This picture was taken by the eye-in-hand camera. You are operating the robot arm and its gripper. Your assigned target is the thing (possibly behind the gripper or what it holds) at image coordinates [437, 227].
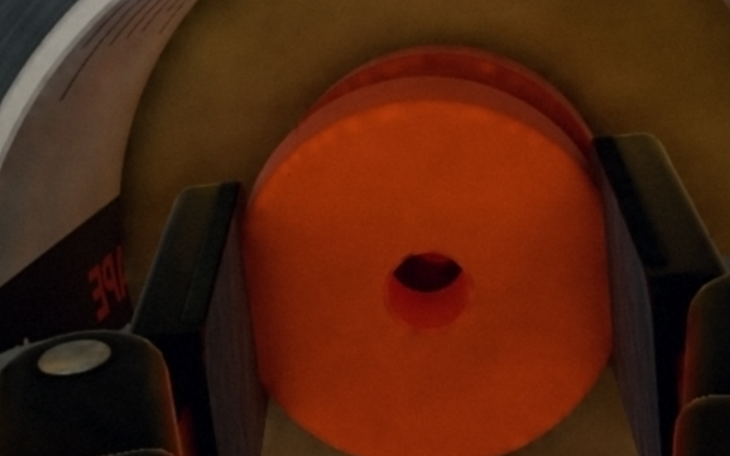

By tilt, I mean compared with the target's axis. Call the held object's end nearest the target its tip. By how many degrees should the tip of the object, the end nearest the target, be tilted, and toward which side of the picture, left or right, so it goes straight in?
5° to the right
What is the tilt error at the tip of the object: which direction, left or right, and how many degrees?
Left, 5°
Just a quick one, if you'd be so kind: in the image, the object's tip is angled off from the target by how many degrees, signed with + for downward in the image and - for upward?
-7°
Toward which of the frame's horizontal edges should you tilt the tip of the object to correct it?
Toward the bottom edge
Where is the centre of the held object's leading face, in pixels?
x=426, y=254
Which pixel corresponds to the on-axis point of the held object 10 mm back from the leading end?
x=429, y=293
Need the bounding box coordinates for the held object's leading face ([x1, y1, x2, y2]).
[240, 74, 612, 425]
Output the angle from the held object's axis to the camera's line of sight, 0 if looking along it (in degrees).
20°
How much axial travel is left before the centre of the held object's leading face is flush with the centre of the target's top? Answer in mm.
Can't tell exactly from nearly end-on: roughly 0 to 18 mm. A look from the side would help.
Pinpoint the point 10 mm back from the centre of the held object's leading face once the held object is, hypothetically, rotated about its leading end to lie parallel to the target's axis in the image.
x=418, y=280
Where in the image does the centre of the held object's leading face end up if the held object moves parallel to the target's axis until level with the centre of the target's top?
x=433, y=230
